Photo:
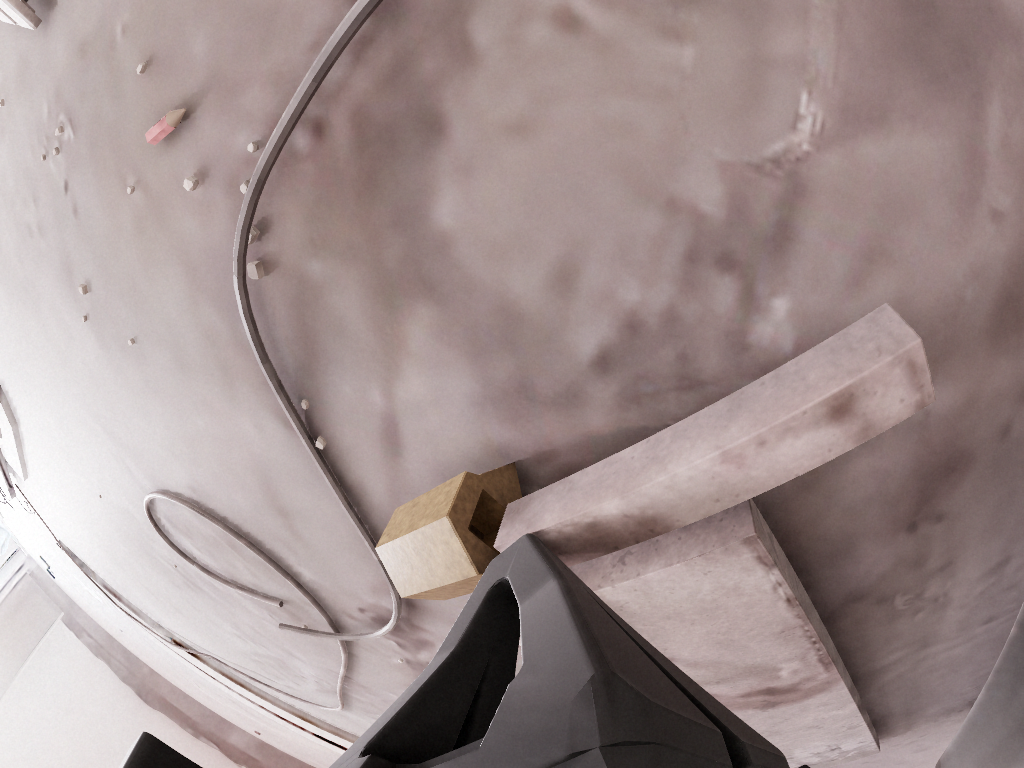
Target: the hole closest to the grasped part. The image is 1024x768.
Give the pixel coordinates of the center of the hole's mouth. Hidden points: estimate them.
x=494, y=524
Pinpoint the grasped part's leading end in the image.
x=519, y=541
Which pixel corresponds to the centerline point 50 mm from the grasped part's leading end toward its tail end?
x=683, y=474
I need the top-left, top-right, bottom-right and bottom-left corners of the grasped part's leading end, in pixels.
x=507, y=503, x=543, y=535, x=532, y=578, x=492, y=547
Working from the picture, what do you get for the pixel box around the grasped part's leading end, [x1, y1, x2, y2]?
[492, 503, 543, 578]
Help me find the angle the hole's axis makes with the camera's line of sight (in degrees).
50°
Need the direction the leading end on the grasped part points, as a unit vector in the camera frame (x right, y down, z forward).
[-0.71, 0.47, 0.53]
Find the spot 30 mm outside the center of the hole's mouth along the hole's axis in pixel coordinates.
x=576, y=489
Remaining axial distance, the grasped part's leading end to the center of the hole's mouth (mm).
9.8 mm
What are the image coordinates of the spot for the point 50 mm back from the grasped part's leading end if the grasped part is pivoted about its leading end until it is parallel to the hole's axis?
x=683, y=470
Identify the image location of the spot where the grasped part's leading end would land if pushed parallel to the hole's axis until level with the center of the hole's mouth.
x=494, y=550
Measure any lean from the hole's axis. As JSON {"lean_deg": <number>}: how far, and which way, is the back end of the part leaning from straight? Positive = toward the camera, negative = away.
{"lean_deg": 2}
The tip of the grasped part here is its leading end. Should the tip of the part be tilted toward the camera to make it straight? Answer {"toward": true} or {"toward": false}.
{"toward": true}
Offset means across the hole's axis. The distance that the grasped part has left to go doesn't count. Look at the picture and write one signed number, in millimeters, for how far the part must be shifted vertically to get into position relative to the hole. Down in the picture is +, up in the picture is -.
-7.0 mm
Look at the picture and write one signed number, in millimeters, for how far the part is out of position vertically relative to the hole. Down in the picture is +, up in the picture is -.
+7.0 mm
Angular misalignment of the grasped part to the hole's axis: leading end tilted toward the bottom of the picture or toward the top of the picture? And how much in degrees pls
up, 1°
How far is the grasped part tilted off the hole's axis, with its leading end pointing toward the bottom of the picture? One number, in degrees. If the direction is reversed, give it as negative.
-1
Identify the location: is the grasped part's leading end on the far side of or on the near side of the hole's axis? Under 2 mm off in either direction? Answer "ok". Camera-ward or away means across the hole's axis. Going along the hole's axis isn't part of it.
near side
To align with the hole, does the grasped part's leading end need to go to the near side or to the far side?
far side
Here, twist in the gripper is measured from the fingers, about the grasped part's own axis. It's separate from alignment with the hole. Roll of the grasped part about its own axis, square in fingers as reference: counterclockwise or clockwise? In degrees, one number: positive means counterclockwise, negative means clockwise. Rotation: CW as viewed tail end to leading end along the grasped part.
1
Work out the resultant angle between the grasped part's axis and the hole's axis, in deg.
2°
